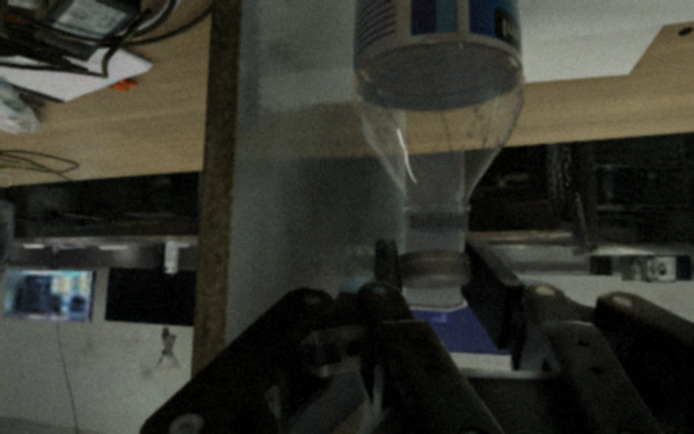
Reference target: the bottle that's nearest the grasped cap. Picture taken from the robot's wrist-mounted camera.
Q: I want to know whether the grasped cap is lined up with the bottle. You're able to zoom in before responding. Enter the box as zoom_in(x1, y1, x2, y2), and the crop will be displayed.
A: zoom_in(370, 170, 510, 310)
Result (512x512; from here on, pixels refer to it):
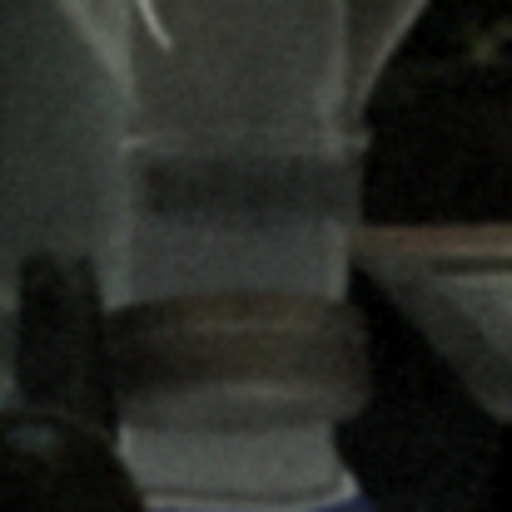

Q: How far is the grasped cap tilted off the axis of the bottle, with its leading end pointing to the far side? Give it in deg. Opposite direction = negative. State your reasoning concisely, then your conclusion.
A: If it were straight, the grasped cap would be seen about 88° from end-on
It's seen about 79° from end-on
Its back end leans 88 - 79 = 9° to the near side, so its leading end points to the far side
Final answer: 9

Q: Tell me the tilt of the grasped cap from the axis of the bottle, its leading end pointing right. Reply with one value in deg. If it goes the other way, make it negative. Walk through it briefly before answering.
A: Leading end at (226, 320)
10 mm back along its center line: (232, 421)
If it were straight, that would be at (227, 422)
The difference has a component of 5.6 px right
At about 10.49 px/mm, that's 5.6 / 10.49 = 0.5 mm
Its back end leans asin(0.5 / 10) = 3° that way, so its leading end points left
Final answer: -3
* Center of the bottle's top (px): (242, 222)
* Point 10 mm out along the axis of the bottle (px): (242, 317)
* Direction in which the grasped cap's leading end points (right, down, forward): [-0.01, -0.96, 0.29]
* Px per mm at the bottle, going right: 9.7
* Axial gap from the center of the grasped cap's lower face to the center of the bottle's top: 10.8 mm
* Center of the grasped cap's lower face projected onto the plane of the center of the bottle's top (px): (225, 212)
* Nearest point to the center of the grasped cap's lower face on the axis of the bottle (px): (242, 324)
